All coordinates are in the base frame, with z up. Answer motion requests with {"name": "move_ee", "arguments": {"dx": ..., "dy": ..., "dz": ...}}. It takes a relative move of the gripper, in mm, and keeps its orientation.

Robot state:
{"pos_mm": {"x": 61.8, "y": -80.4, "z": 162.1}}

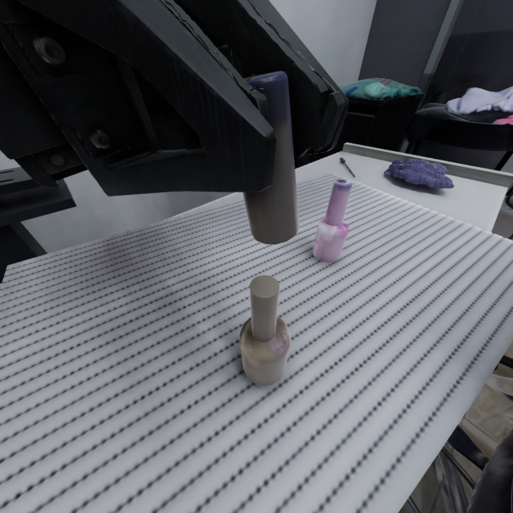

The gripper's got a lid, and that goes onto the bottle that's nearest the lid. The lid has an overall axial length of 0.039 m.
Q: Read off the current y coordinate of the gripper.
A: -80.4 mm
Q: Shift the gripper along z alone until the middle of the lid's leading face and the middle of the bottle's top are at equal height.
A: {"name": "move_ee", "arguments": {"dx": 0.0, "dy": 0.0, "dz": -25.1}}
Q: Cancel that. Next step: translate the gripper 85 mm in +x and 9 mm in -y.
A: {"name": "move_ee", "arguments": {"dx": 85.0, "dy": -9.0, "dz": 0.0}}
